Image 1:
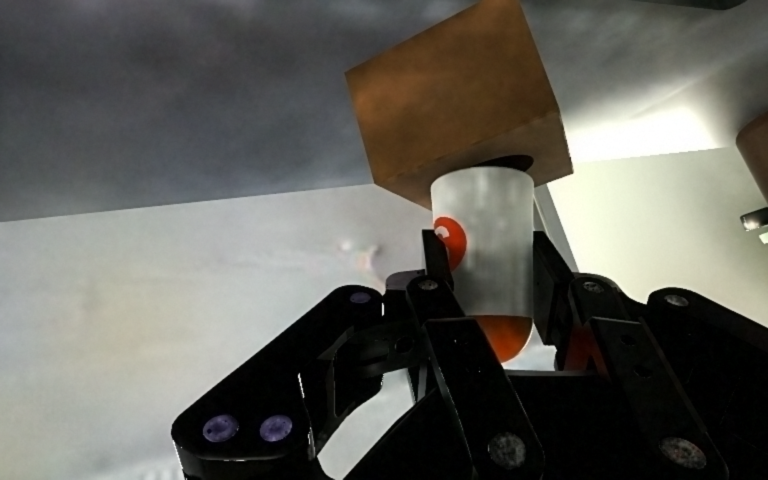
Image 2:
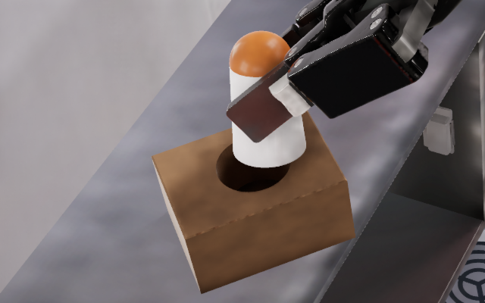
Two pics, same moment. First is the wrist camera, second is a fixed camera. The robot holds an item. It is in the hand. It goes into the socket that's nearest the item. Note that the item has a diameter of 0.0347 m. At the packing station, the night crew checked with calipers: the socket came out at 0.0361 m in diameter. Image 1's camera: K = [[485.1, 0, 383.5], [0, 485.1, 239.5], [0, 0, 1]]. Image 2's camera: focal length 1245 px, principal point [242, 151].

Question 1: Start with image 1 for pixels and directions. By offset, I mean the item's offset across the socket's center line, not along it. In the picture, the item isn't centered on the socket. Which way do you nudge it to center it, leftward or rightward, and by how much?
Rightward, 2.0 mm
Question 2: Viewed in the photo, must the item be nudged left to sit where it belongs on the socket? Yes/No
No
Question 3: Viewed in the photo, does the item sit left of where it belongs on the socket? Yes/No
Yes
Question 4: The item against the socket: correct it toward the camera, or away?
away
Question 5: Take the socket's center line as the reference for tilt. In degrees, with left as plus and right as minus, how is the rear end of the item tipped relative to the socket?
+14°
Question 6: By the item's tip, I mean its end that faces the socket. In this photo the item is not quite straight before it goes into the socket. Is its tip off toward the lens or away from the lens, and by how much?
Away from the lens, 6°
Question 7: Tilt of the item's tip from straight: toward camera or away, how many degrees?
Away, 6°
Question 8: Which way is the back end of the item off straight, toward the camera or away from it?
Toward the camera, by 6°.
